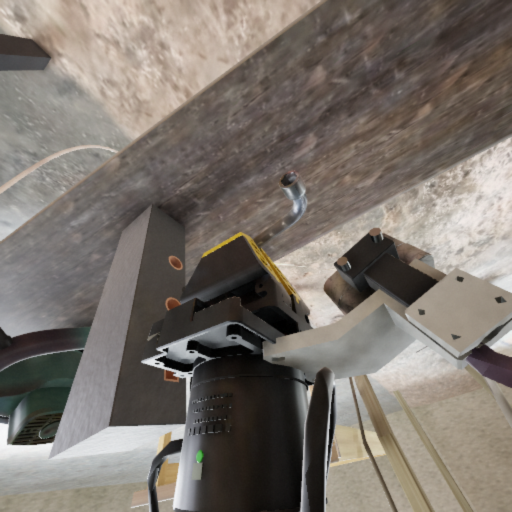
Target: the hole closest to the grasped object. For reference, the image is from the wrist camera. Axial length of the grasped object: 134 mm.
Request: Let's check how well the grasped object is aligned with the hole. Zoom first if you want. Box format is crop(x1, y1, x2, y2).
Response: crop(120, 250, 220, 350)
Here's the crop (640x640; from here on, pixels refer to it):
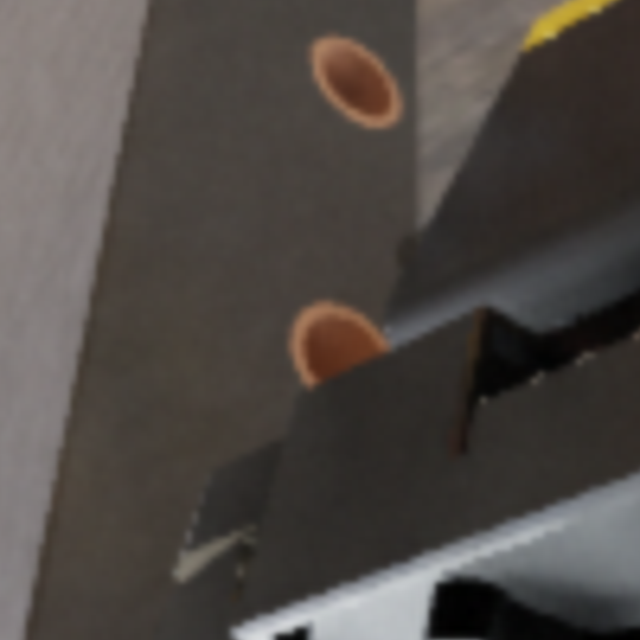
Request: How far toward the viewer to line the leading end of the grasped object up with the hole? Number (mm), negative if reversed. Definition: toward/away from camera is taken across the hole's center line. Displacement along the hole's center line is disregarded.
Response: -5.4
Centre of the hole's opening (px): (347, 360)
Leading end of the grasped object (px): (432, 274)
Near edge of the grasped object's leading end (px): (407, 291)
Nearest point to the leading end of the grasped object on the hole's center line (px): (463, 279)
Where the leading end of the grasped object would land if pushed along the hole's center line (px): (313, 358)
